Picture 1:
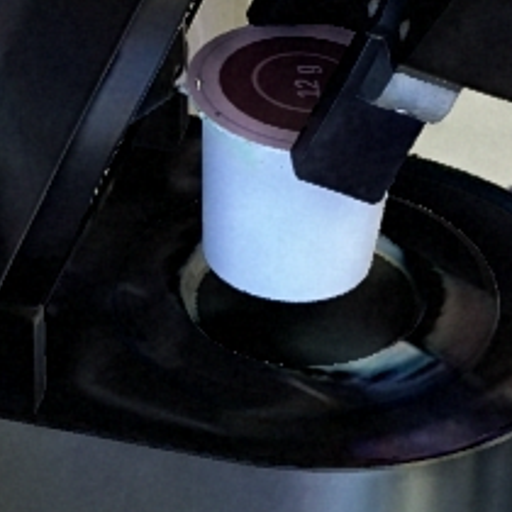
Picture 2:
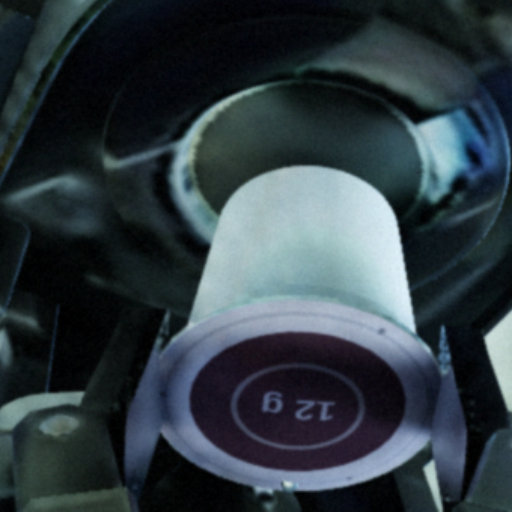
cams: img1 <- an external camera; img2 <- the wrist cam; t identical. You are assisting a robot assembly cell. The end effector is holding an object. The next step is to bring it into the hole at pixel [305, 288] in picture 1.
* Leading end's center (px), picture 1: [286, 254]
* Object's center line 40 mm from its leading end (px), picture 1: [303, 101]
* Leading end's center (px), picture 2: [308, 233]
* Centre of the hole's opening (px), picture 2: [307, 183]
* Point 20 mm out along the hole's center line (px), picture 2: [304, 254]
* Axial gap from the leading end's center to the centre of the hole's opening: 10 mm
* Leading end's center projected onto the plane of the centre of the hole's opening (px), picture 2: [310, 198]
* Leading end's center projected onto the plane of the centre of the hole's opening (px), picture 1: [286, 292]

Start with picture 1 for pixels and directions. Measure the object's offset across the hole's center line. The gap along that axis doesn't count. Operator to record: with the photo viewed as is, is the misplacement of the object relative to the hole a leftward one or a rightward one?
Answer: Leftward

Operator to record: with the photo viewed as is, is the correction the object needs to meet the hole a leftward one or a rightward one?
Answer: Rightward

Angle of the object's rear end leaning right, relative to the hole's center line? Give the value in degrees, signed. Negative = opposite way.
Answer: 4

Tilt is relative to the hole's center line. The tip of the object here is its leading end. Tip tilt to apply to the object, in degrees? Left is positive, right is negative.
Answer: -4°

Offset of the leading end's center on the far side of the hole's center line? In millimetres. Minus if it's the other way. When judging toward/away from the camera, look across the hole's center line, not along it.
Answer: -2

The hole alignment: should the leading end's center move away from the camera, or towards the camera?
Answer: Away

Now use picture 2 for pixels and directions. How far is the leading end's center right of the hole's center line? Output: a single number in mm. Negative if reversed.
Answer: 1

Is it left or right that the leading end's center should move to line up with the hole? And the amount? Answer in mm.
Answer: Left, 1 mm
